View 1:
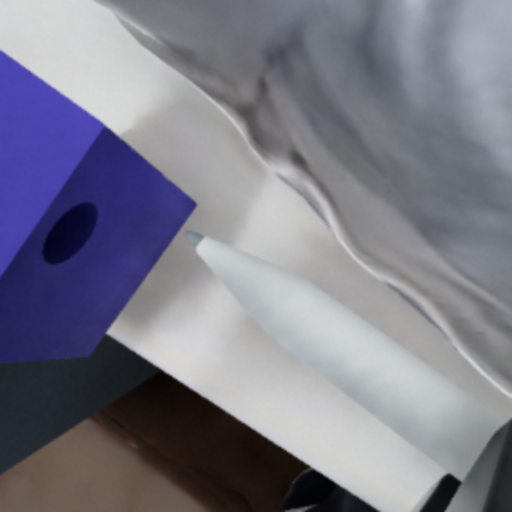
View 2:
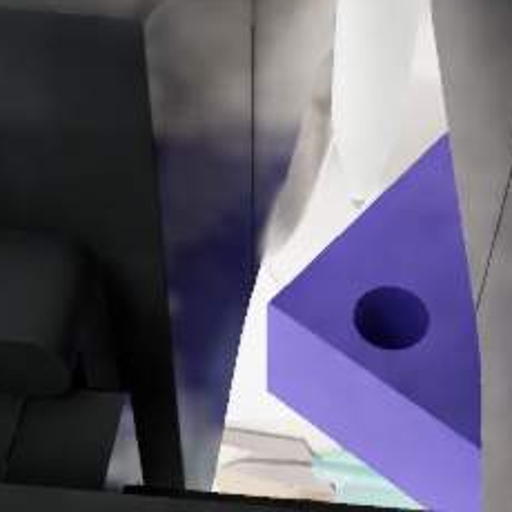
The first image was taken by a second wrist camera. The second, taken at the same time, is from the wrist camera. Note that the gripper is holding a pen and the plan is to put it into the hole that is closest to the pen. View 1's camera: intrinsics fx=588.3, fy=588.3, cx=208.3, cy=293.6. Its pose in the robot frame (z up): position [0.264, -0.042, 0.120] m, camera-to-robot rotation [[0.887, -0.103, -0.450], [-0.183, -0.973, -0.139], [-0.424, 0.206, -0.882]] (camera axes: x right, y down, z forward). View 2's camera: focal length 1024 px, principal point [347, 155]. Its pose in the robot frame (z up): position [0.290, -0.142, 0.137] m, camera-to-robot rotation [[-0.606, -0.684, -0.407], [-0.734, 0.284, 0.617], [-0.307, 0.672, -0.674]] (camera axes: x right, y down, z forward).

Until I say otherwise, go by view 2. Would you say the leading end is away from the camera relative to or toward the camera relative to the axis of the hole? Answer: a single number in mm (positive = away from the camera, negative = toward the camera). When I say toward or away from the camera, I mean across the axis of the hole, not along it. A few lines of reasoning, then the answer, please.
View 2: leading end at [357, 208], hole at [391, 317]
View 1: leading end at [185, 231], hole at [71, 234]
Let g be the gap along the axis, d the offset away from view 2's camera, and s the offset to the right in view 2
s ≈ -7.3 mm
In view 2 it looks 15.5 mm out along the axis: 0.58 g + 0.81 d + 0.03 s = 15.5
In view 1 it looks 13.5 mm out along the axis: 0.89 g + 0.35 d + 0.3 s = 13.5
Solving: g = 13.9 mm, d = 9.4 mm
Answer: 9.4
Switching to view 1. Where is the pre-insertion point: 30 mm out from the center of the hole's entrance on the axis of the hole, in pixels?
[216, 348]
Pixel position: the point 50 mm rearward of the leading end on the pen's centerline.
[457, 433]
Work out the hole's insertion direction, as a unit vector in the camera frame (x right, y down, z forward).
[-0.77, -0.59, 0.23]
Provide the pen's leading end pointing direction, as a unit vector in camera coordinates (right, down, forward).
[-0.77, -0.59, 0.23]
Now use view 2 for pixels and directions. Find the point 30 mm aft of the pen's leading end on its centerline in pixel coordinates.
[373, 59]
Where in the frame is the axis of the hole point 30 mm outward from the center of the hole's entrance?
[411, 188]
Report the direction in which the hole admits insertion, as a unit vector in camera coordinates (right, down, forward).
[-0.06, 0.69, 0.72]
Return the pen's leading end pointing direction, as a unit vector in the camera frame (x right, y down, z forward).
[-0.06, 0.69, 0.72]
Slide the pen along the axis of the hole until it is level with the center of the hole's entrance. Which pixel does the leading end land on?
[351, 264]
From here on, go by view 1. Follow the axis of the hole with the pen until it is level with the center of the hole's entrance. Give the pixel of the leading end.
[120, 184]
